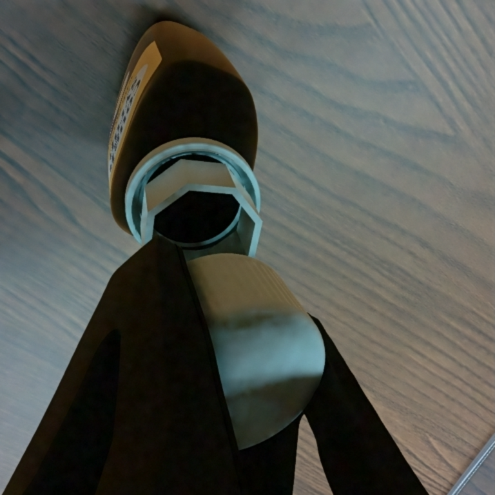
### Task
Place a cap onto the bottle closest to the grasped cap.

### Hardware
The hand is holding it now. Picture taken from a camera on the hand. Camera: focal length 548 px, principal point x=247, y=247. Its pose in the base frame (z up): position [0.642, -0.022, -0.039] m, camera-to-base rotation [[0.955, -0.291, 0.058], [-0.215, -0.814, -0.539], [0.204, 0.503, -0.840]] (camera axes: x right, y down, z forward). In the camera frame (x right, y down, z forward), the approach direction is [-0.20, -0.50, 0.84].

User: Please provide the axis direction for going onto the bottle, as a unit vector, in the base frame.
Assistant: [0.00, 0.00, -1.00]
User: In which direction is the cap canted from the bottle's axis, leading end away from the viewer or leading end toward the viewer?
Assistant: Away
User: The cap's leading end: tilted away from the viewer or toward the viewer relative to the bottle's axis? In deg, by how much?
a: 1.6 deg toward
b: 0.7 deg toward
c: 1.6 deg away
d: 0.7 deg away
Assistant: c
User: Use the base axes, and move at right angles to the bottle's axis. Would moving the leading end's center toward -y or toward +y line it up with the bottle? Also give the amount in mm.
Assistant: 7.2 mm +y
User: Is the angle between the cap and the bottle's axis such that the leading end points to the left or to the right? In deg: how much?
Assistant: 8.8 deg left
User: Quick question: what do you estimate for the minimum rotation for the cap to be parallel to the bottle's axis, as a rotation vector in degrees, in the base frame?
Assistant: [1, -9, 0]
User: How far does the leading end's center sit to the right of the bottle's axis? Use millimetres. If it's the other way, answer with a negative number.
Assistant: -2.4
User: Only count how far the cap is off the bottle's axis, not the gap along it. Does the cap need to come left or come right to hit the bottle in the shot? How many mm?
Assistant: Right, 2.4 mm
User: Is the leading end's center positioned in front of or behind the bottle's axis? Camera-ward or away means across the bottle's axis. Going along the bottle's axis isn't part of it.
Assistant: Behind
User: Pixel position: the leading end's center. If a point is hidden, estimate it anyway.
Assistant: x=213, y=328
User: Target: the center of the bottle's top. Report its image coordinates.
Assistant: x=203, y=238
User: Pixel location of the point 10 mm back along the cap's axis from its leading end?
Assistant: x=231, y=362
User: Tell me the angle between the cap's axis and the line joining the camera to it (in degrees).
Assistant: 38.8
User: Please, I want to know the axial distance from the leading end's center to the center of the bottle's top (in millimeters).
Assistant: 18.8
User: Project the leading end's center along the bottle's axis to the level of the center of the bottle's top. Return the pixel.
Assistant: x=199, y=270
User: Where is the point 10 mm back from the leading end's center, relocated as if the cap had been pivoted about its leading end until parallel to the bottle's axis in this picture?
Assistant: x=222, y=367
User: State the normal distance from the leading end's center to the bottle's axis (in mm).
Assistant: 7.7
